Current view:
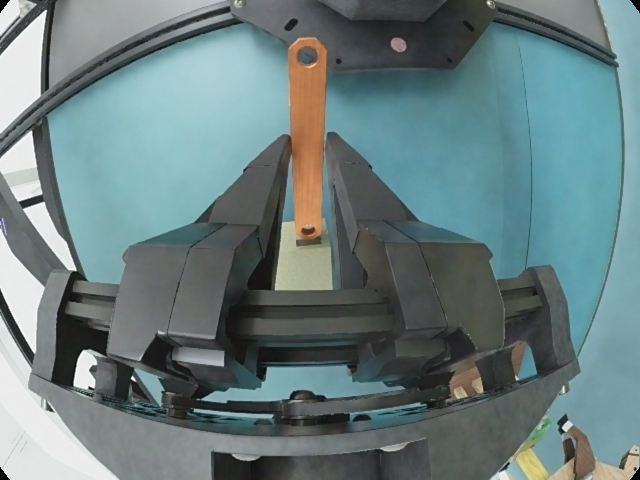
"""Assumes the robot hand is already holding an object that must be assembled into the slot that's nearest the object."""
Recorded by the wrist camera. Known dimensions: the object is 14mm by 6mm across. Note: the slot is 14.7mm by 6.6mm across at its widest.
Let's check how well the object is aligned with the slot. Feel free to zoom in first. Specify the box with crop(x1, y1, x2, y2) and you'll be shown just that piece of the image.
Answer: crop(270, 140, 410, 280)
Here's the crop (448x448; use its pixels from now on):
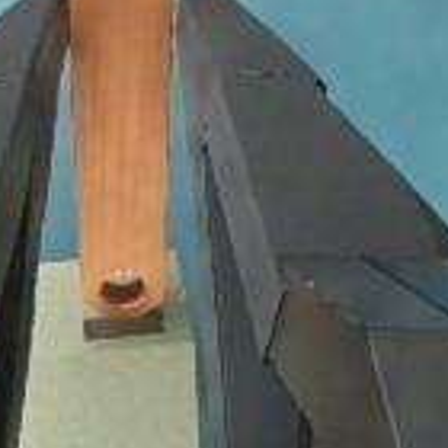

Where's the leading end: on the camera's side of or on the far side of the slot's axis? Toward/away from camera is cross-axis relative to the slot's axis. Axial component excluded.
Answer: Far side

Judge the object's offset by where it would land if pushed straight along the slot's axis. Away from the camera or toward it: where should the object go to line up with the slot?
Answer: Toward it

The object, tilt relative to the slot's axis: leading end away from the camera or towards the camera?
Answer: Away

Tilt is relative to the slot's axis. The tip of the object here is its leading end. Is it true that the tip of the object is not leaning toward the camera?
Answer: Yes

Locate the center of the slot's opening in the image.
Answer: (124, 326)

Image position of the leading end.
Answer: (122, 306)

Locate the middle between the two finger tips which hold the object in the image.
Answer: (119, 41)

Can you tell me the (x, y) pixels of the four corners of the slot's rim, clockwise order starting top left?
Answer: (83, 319), (163, 310), (166, 333), (83, 341)

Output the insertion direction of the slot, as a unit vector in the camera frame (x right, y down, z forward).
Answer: [0.06, 0.80, 0.60]

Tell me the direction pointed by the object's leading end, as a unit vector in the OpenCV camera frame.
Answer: [-0.02, 0.67, 0.74]

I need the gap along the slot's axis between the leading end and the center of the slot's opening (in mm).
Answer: 2.4 mm

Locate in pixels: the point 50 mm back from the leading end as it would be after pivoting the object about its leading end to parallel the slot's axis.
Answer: (95, 38)

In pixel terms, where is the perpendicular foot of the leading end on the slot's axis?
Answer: (123, 315)

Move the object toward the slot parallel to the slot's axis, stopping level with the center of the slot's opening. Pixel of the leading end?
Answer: (123, 317)
